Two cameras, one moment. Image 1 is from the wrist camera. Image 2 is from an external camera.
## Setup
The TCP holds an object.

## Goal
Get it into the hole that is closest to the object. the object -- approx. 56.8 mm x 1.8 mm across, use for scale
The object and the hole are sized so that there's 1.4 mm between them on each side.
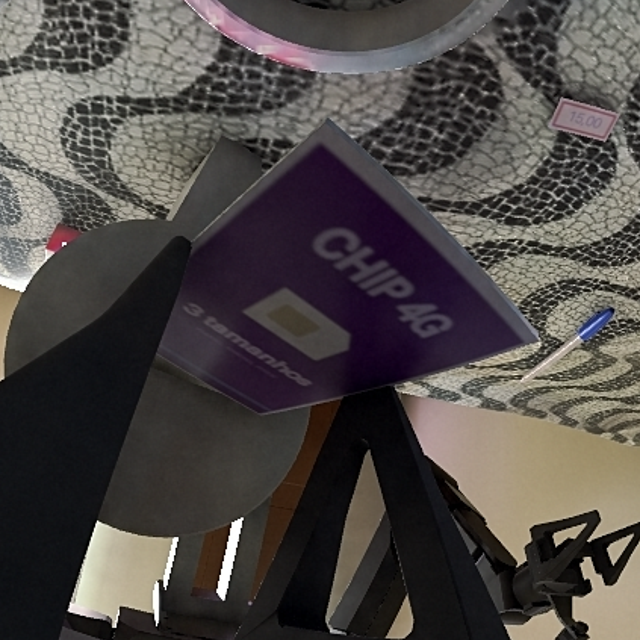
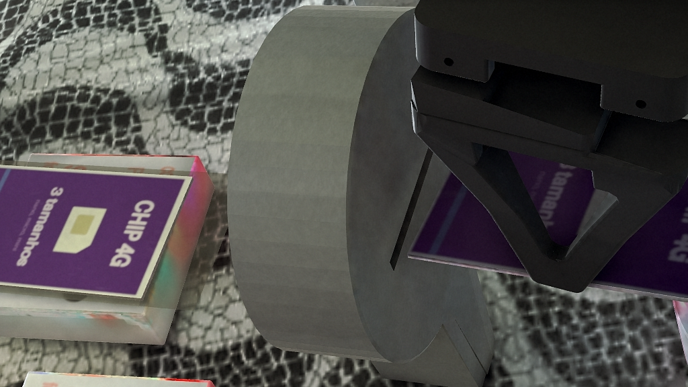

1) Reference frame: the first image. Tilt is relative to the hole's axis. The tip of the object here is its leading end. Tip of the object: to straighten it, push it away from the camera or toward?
Away
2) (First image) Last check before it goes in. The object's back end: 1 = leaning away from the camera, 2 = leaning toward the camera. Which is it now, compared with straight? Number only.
1
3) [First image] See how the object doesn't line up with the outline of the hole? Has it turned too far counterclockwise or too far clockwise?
clockwise
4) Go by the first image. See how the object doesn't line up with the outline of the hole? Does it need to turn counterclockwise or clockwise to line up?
counterclockwise
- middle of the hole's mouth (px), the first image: [176, 369]
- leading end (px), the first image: [189, 371]
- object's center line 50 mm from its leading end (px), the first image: [293, 327]
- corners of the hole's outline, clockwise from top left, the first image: [91, 327], [256, 391], [254, 404], [86, 340]
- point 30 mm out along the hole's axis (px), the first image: [216, 349]
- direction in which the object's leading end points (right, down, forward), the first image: [-0.54, 0.38, 0.75]
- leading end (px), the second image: [441, 189]
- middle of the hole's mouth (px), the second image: [418, 186]
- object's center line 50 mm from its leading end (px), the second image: [604, 212]
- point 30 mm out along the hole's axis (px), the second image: [514, 192]
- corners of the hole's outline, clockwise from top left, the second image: [442, 105], [445, 115], [393, 271], [389, 261]
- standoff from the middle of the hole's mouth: 7.9 mm
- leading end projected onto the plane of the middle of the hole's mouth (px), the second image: [416, 187]
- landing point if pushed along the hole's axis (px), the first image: [180, 375]
